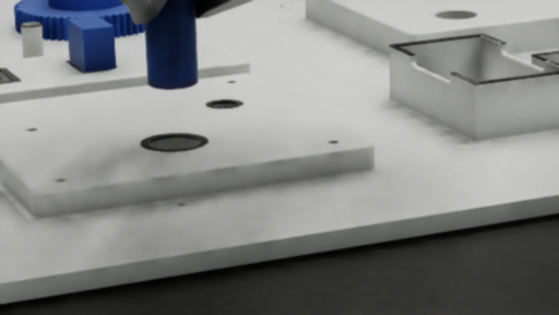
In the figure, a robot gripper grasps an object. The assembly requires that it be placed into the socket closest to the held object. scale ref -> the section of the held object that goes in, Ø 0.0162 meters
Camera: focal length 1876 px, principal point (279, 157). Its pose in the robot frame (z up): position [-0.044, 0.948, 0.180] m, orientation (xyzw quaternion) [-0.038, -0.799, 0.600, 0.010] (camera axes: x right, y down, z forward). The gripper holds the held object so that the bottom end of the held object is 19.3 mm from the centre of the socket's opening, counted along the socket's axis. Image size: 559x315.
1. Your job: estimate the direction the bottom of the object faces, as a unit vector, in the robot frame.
[0.00, 0.00, -1.00]

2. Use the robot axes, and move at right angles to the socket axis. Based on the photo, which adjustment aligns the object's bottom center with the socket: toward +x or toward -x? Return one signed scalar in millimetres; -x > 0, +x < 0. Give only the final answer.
-0.4

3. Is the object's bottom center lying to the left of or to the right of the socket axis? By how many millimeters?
right, 0.4 mm

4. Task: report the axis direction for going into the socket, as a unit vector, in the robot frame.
[0.00, 0.00, -1.00]

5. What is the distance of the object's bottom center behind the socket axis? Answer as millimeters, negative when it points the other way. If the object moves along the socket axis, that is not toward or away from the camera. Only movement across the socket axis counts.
+0.3

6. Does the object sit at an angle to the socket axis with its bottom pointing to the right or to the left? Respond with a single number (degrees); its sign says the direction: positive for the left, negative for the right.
0

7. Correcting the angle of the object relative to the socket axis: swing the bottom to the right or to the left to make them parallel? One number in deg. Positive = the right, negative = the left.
0

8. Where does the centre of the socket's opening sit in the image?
(174, 142)

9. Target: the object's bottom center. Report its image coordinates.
(172, 83)

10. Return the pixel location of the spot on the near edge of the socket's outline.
(174, 149)

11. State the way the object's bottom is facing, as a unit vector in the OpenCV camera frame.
[0.03, 0.96, 0.28]

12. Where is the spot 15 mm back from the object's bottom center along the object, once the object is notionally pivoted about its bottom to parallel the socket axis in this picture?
(170, 37)

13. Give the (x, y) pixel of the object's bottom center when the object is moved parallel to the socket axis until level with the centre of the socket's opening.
(175, 142)
